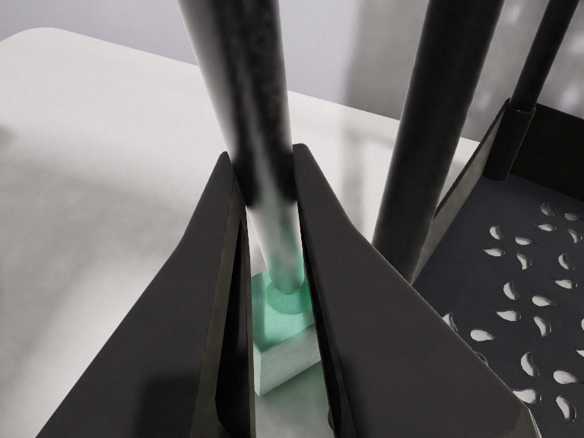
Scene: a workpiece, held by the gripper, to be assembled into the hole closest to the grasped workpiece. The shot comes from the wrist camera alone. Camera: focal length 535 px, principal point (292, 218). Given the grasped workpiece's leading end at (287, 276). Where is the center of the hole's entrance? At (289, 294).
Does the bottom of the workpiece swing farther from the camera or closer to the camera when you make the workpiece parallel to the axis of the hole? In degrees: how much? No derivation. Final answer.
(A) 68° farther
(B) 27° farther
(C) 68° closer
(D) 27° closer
D

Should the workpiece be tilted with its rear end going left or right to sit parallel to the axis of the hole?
right

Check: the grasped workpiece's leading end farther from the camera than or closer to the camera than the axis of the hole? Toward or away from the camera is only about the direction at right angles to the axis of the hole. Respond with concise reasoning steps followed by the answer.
Bottom at (287, 276), hole at (289, 294)
Gap along the axis ≈ 3.6 mm
Pushed straight in, it lands at (287, 283)
Its miss has a component of 11.5 px farther from the camera
Scale that way ≈ 2.06 px/mm
Offset = 11.5 / 2.06 = 5.6 mm
=> farther
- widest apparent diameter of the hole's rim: 49 px
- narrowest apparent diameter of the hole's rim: 38 px
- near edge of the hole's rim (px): (287, 314)
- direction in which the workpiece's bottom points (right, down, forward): [0.04, 0.35, 0.94]
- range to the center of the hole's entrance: 20.1 cm
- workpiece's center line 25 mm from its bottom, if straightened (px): (291, 229)
